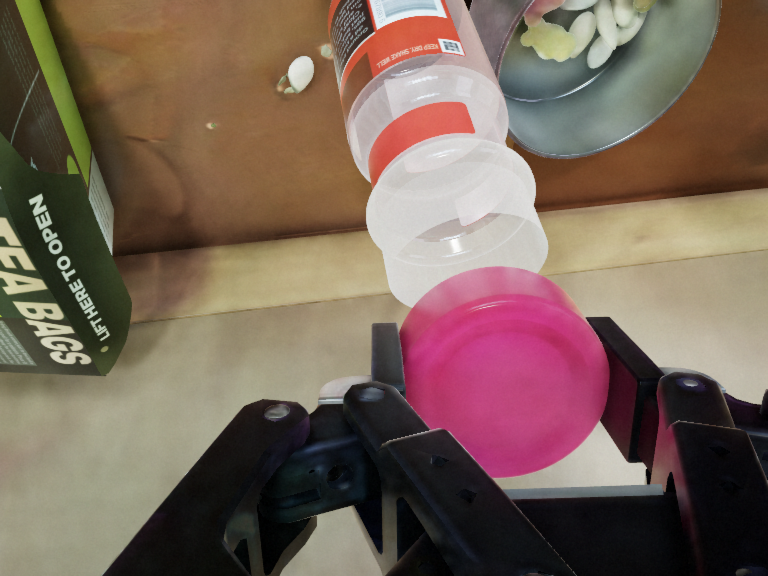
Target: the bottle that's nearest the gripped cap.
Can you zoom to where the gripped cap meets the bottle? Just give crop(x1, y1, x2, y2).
crop(300, 90, 700, 490)
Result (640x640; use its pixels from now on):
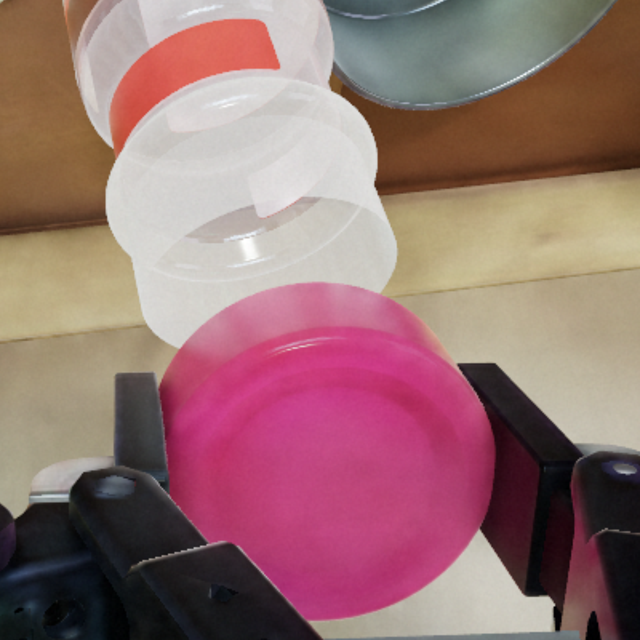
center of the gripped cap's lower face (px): (305, 426)
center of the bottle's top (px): (245, 206)
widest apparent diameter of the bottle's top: 267 px
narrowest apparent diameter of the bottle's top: 167 px
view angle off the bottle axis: 51 deg
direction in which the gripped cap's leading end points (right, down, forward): [-0.01, -0.37, 0.93]
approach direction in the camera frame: [-0.15, -0.81, 0.56]
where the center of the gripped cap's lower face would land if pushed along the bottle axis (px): (252, 241)
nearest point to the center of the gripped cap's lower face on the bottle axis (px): (301, 396)

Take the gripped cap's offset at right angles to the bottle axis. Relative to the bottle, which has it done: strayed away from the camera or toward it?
away

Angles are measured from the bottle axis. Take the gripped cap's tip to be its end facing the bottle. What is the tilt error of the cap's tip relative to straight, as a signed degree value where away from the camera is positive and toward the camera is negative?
+34°

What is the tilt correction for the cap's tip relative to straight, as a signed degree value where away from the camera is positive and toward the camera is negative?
-34°
